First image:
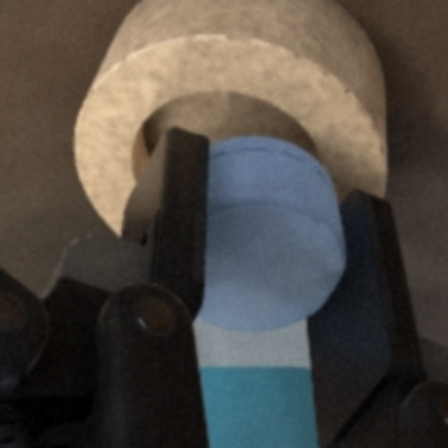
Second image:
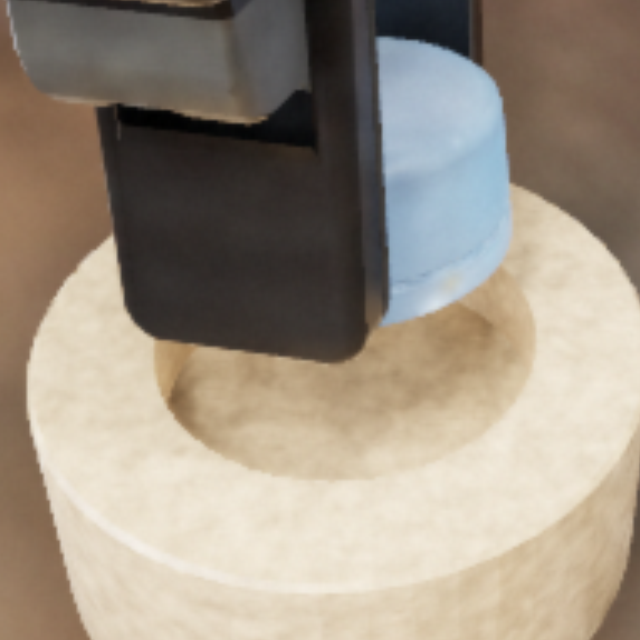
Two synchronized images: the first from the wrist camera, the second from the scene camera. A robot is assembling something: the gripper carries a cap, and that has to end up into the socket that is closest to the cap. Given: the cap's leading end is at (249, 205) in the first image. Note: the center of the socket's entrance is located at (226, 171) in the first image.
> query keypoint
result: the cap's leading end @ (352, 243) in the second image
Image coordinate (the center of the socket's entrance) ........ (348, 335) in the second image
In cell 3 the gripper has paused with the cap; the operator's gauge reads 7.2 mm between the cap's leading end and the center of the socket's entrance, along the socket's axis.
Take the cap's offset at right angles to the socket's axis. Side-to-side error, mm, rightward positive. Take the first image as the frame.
5.4 mm
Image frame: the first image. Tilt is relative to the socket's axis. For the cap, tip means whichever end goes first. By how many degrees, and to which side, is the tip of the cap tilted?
9° to the left
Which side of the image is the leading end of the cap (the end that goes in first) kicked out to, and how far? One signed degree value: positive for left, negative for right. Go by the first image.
9°
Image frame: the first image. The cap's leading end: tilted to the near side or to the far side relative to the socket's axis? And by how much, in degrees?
Far side, 4°
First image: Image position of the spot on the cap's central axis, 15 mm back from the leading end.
(254, 266)
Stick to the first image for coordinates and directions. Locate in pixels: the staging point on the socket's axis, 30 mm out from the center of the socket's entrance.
(198, 296)
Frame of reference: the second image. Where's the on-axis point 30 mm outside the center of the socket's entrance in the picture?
(334, 81)
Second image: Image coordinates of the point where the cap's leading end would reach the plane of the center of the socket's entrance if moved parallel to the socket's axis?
(354, 297)
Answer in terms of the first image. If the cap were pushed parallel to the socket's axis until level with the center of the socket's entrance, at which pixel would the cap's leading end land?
(254, 178)
